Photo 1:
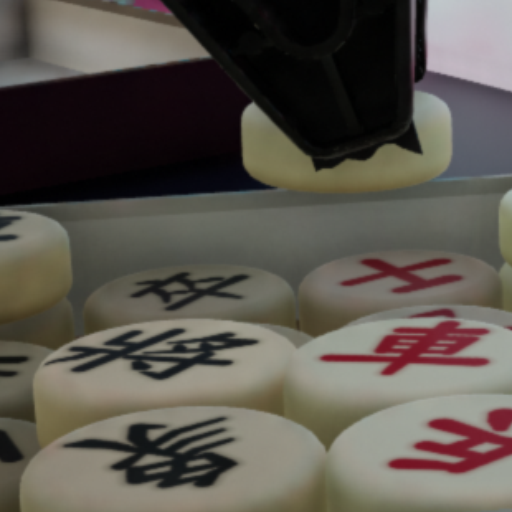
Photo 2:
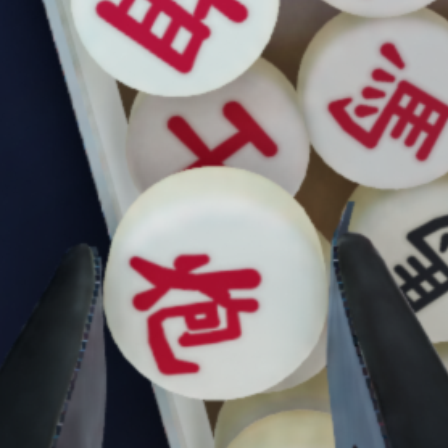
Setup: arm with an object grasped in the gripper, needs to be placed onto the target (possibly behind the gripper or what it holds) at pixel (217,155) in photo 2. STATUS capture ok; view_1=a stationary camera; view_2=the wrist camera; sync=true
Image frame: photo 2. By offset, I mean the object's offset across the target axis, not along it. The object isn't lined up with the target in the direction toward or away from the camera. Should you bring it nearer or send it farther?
Nearer
